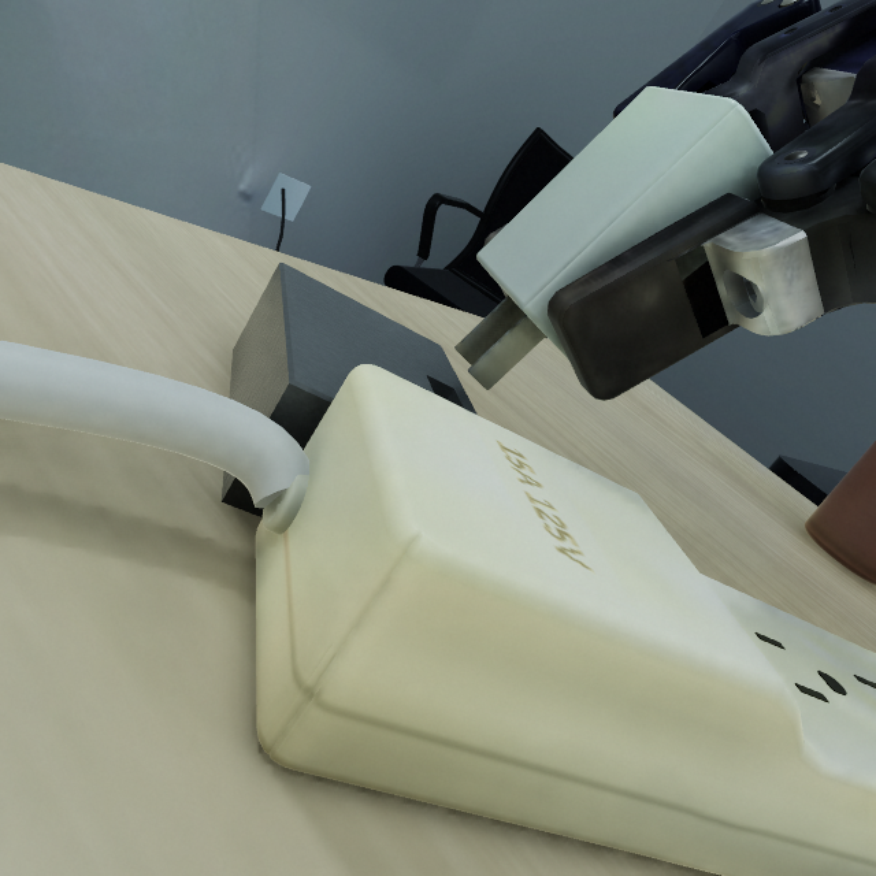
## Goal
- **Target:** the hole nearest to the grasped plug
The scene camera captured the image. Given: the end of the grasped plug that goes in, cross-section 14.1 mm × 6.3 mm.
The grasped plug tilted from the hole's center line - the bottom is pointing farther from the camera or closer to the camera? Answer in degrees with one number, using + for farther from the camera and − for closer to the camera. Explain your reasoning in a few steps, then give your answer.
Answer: If it were straight, the grasped plug would be seen about 77° from end-on
It's seen about 84° from end-on
Its upper end leans 84 - 77 = 7° farther from the camera, so its bottom points closer to the camera
So: -7
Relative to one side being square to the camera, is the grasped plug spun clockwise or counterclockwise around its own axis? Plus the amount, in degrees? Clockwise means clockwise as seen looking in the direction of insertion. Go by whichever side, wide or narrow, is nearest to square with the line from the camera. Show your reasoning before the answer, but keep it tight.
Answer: Across its bottom, its midline runs from (460, 359) to (480, 378)
Square to the camera, that would run from (459, 357) to (480, 380)
So it's rolled about 25° counterclockwise
So: counterclockwise, 25°
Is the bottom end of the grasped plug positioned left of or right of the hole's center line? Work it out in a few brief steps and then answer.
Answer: Bottom at (470, 368), hole at (447, 396)
Gap along the axis ≈ 7.6 mm
Pushed straight in, it lands at (450, 399)
Its miss has a component of 4.2 px right
Scale that way ≈ 4.84 px/mm
Offset = 4.2 / 4.84 = 0.9 mm
So: right
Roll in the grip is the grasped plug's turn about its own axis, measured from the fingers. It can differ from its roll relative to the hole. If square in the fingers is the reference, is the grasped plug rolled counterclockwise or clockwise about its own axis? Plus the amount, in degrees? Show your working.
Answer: Across its bottom, its midline runs from (460, 359) to (480, 378)
Square in the fingers, that would run from (460, 359) to (479, 378)
So it's rolled about 1° clockwise
So: clockwise, 1°
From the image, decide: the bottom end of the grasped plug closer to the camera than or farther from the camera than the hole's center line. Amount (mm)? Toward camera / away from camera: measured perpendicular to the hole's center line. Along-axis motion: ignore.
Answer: closer, 0.3 mm
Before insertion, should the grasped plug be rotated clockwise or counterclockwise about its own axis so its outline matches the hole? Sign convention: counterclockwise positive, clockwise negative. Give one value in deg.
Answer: 1
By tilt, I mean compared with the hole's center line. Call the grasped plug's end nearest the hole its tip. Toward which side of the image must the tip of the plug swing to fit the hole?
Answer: Right
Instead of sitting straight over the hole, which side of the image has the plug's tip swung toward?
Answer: Left
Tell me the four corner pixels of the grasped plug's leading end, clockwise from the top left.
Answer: (453, 347), (472, 365), (488, 392), (467, 372)
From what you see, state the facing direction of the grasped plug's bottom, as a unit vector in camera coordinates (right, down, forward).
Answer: [-0.72, 0.67, 0.19]
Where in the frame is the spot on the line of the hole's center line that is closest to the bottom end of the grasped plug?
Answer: (466, 366)
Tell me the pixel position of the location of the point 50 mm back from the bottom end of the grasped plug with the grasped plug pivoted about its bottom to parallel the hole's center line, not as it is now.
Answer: (615, 146)
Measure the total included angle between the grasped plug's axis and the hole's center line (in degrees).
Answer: 15°
